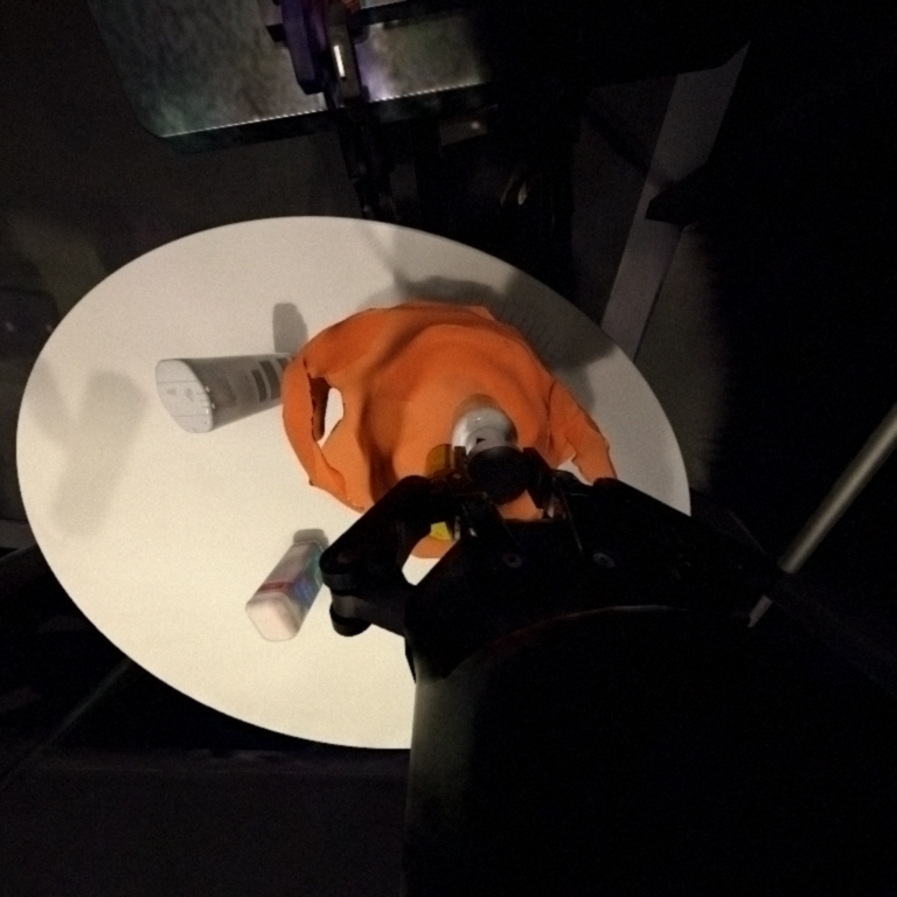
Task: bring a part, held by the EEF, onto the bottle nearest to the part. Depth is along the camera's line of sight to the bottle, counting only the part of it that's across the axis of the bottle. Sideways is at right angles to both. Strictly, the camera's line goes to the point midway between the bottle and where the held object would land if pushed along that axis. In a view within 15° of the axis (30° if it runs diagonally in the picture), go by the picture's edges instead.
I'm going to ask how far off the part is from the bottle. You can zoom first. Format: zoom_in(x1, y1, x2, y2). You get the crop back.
zoom_in(430, 370, 550, 490)
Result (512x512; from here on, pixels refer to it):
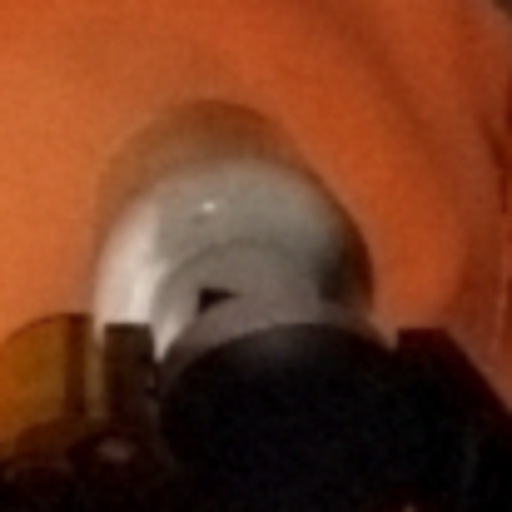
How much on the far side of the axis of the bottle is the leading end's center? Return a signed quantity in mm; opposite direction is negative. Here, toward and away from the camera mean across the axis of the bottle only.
-4.3
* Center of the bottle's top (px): [249, 349]
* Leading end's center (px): [269, 402]
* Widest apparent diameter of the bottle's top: 183 px
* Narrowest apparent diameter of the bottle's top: 164 px
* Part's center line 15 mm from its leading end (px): [287, 449]
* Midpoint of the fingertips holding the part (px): [266, 384]
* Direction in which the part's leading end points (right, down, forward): [-0.01, -0.38, 0.93]
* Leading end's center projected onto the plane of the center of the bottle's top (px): [243, 328]
